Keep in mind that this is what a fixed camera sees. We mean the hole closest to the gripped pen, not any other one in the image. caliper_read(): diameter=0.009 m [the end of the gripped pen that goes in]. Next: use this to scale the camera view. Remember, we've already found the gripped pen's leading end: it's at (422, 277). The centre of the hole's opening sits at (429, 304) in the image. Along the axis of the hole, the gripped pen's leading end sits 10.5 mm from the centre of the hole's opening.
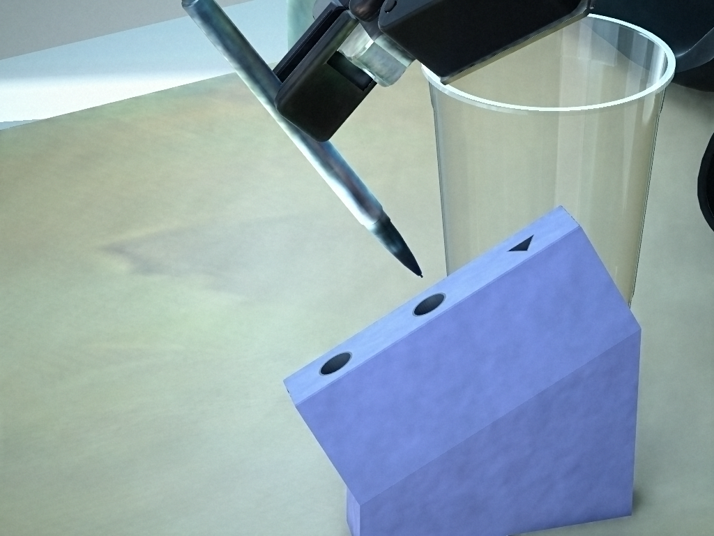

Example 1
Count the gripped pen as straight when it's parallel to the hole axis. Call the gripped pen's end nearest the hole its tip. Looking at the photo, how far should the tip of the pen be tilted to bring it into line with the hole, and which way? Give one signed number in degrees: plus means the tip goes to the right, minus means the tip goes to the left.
-6°

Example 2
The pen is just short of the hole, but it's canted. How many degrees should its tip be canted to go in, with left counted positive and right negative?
+6°

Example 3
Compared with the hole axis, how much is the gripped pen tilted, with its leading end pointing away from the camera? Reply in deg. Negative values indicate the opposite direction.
13

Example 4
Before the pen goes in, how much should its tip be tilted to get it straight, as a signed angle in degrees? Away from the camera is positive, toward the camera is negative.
-13°

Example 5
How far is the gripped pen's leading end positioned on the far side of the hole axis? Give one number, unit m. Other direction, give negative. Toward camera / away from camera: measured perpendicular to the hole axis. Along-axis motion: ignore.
-0.0030

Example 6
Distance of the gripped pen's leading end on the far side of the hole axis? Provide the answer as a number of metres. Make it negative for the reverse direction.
-0.0030
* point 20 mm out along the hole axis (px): (398, 255)
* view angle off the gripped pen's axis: 56°
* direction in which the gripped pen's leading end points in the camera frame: [0.54, 0.65, 0.54]
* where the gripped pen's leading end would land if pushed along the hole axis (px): (438, 303)
